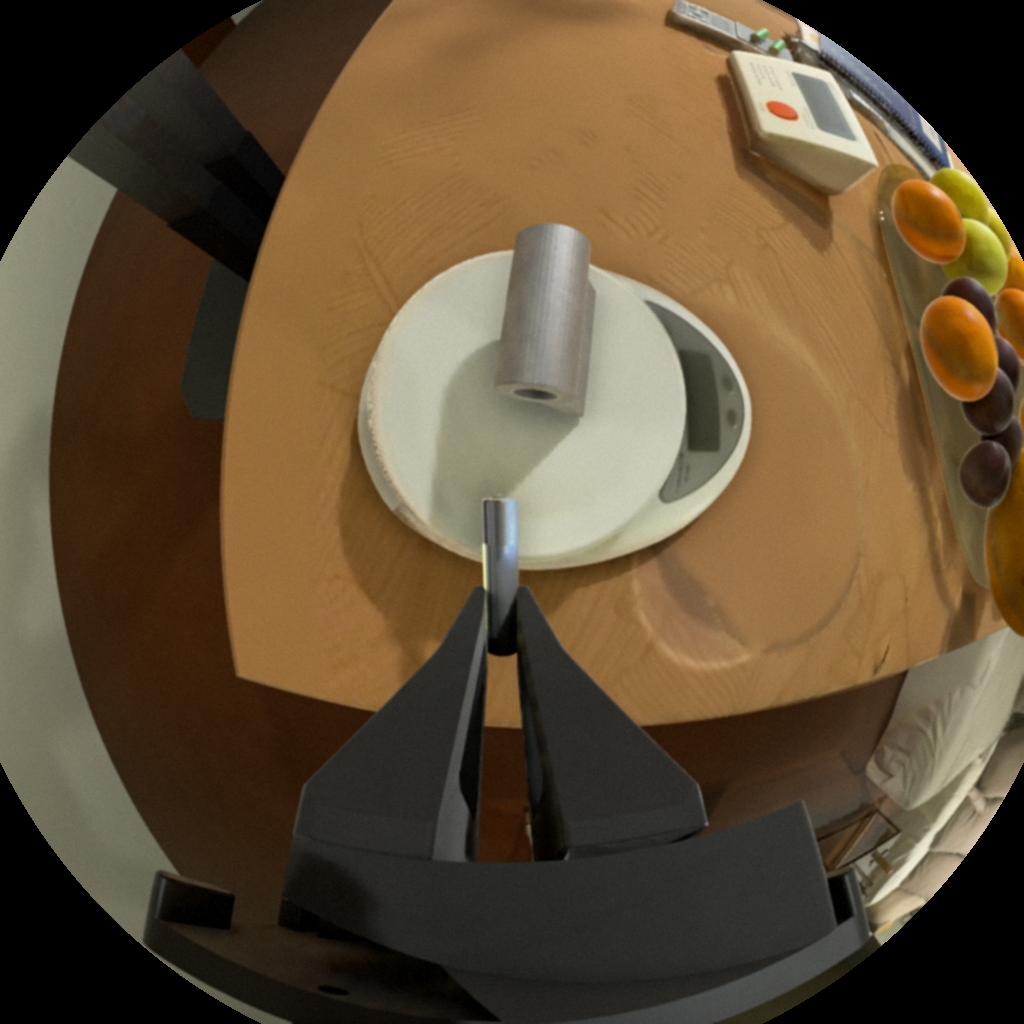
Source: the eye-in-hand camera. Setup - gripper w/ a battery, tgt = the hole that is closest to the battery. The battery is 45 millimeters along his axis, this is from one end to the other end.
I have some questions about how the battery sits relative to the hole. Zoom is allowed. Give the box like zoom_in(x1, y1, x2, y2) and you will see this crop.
zoom_in(370, 340, 740, 710)
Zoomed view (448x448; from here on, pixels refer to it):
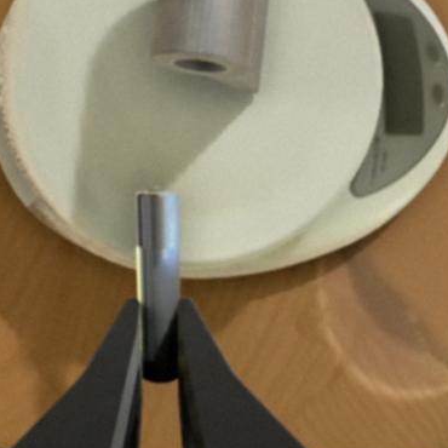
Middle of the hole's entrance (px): (199, 65)
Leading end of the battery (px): (156, 187)
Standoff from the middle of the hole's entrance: 0.0267 m
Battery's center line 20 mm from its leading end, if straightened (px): (145, 275)
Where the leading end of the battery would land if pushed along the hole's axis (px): (171, 67)

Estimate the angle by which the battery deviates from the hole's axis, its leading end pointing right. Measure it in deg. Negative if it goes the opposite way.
-8

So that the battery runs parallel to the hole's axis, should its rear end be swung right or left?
Left

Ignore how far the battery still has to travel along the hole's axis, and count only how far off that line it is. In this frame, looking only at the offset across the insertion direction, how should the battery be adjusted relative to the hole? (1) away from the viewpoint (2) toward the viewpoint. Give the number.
2

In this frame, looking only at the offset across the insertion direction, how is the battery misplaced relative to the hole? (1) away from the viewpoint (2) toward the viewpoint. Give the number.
1
